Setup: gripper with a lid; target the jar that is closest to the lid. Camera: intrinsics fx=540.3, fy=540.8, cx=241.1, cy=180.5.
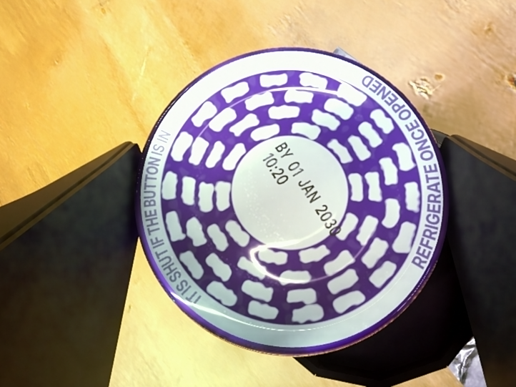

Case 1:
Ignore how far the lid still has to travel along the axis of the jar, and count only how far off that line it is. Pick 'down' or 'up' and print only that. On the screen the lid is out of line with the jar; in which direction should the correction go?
down
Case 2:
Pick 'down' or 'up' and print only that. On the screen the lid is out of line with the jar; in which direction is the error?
up
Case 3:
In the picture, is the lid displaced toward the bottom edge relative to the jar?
No
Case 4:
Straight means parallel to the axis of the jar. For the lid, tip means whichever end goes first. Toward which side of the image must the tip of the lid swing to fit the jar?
Right
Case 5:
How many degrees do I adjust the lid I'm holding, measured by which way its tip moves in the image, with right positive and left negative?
16°
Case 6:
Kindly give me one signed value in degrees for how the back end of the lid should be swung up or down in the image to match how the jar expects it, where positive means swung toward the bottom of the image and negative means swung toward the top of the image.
+9°
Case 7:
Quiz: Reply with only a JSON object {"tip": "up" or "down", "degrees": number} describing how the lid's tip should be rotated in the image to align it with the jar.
{"tip": "up", "degrees": 9}
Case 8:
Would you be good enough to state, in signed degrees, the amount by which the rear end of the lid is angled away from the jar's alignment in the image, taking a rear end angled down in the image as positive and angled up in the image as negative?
-9°
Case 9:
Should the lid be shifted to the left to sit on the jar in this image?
No
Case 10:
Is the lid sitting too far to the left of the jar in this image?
Yes
